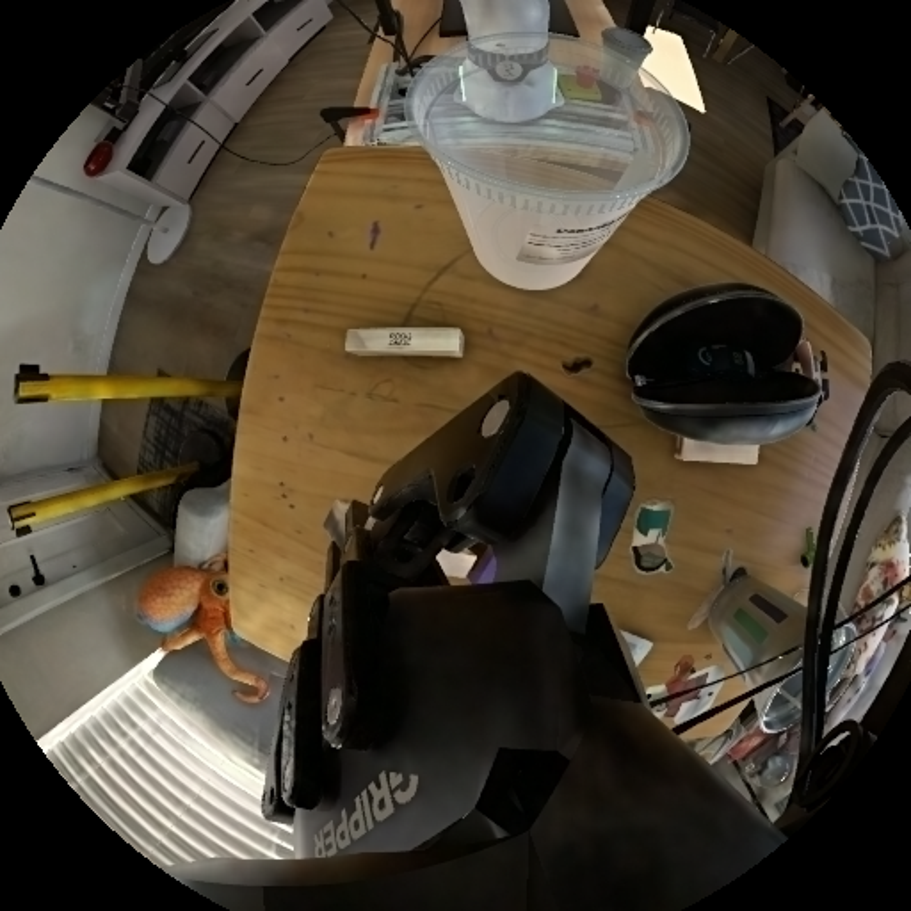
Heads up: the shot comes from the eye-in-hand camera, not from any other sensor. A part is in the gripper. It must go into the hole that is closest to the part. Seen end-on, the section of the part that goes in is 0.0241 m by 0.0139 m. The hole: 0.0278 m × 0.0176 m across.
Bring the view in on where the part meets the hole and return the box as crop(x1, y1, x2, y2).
crop(310, 380, 610, 680)
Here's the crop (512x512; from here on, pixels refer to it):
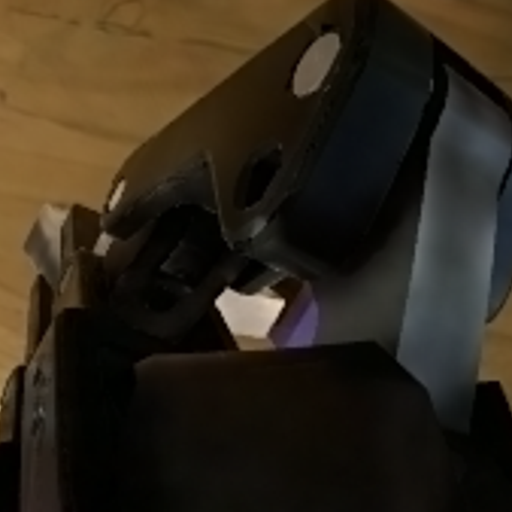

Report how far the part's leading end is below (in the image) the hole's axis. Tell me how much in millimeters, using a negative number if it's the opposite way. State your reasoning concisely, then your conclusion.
Leading end at (252, 300), hole at (272, 280)
Gap along the axis ≈ 8.5 mm
Pushed straight in, it lands at (272, 304)
Its miss has a component of 23.3 px toward the bottom of the picture
Scale that way ≈ 3.04 px/mm
Offset = 23.3 / 3.04 = 7.7 mm
=> 7.7

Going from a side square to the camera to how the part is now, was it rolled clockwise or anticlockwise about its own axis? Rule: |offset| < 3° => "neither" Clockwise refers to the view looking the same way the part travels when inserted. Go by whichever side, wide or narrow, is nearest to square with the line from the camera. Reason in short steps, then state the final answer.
Across its leading end, its midline runs from (241, 318) to (262, 281)
Square to the camera, that would run from (247, 321) to (256, 278)
So it's rolled about 23° clockwise
=> clockwise

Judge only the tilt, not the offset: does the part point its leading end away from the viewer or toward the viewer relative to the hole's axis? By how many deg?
away, 14°

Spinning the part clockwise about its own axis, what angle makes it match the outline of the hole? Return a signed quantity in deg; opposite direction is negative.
7

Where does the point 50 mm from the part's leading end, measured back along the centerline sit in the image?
(130, 271)

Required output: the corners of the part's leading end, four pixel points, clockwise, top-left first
(239, 263), (287, 301), (264, 339), (219, 298)

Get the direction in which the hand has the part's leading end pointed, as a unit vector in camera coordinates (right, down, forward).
[0.63, 0.35, 0.69]

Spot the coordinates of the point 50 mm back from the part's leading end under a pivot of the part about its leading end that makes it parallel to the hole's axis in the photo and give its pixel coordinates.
(108, 265)
